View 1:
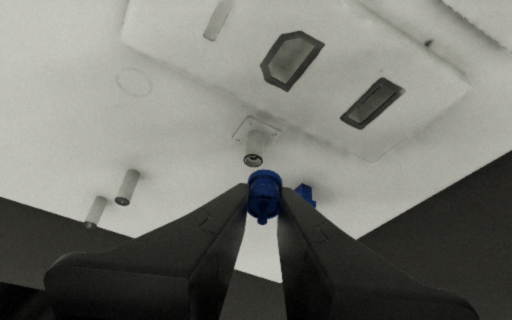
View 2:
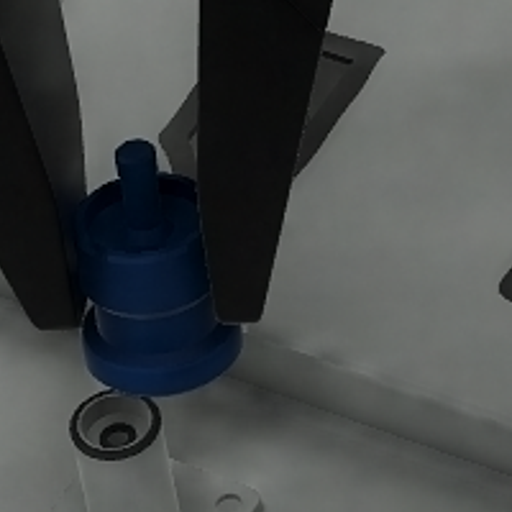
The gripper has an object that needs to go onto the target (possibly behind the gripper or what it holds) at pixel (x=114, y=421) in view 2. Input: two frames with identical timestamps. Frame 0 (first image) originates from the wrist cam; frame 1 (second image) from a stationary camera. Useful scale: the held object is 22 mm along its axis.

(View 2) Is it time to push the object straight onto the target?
No. Tilt the object's back end 2° to the left and 11° toward the viewer, pivoting on its leading end. Move the object 5.7 mm to the left and 1.9 mm away from the viewer. Then slide it straight on.
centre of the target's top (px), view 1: (252, 161)
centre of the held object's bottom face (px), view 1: (265, 182)
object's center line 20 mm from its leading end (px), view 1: (262, 217)
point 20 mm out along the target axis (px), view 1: (248, 199)
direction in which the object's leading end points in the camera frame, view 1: [0.08, -0.61, 0.79]
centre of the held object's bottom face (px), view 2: (164, 350)
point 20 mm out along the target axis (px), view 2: (83, 275)
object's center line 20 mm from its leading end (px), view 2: (136, 171)
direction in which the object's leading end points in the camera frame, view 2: [0.12, 0.77, 0.63]
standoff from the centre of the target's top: 10.1 mm
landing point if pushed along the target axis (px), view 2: (179, 423)
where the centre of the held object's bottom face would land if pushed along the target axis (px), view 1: (266, 163)
